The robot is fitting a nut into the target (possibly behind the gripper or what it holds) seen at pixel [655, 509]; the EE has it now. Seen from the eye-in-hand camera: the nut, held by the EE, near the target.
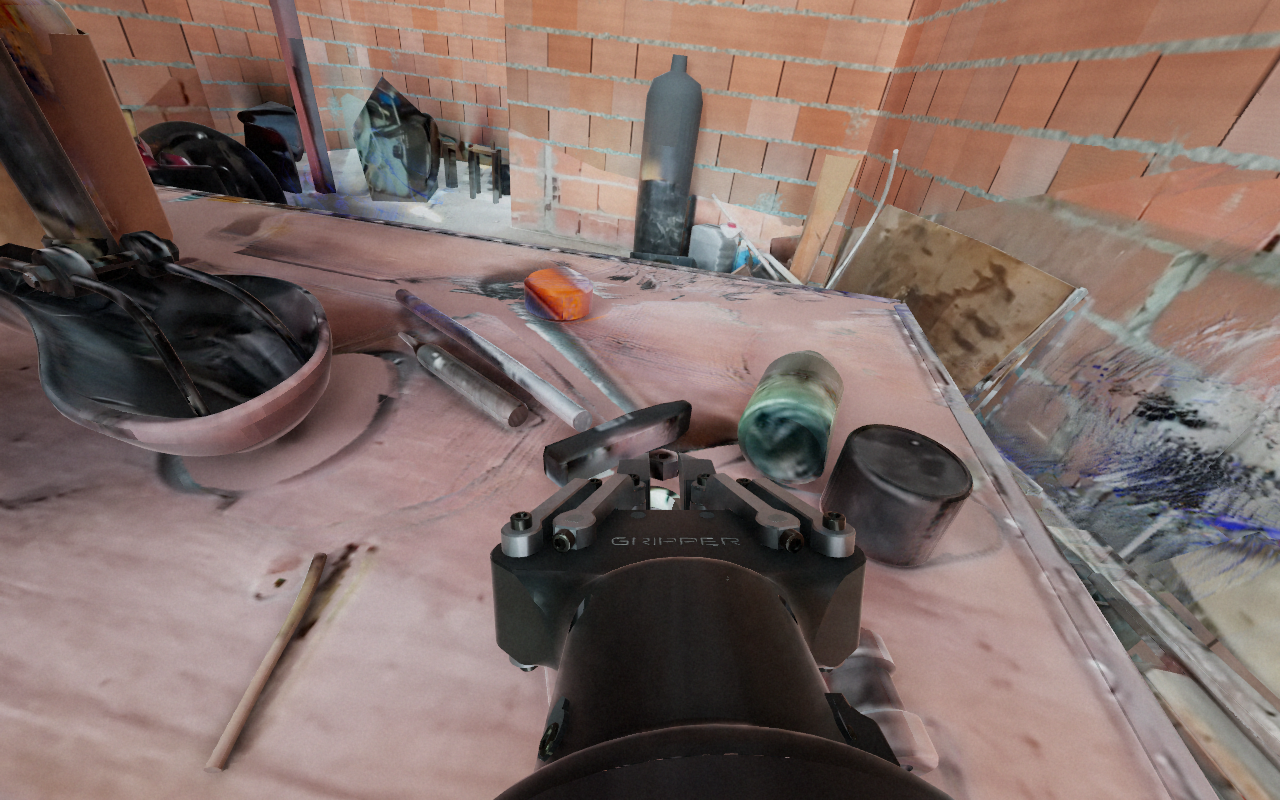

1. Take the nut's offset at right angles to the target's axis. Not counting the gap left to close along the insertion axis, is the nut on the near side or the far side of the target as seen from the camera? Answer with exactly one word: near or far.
near
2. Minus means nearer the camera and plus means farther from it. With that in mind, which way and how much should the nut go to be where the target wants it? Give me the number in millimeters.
+4.6 mm
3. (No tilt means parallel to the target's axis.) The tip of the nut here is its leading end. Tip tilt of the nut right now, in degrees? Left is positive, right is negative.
-8.6°
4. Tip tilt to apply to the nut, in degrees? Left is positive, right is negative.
+8.6°
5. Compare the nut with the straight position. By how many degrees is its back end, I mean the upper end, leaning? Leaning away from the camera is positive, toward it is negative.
+11.0°
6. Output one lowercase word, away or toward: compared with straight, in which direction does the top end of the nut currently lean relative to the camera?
away
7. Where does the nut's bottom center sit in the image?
[662, 473]
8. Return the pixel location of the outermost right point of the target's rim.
[679, 513]
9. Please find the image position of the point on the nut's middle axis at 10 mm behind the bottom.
[662, 455]
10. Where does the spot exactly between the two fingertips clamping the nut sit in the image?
[662, 455]
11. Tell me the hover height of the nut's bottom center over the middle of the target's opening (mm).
28.9
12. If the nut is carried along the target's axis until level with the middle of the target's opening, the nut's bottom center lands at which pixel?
[654, 515]
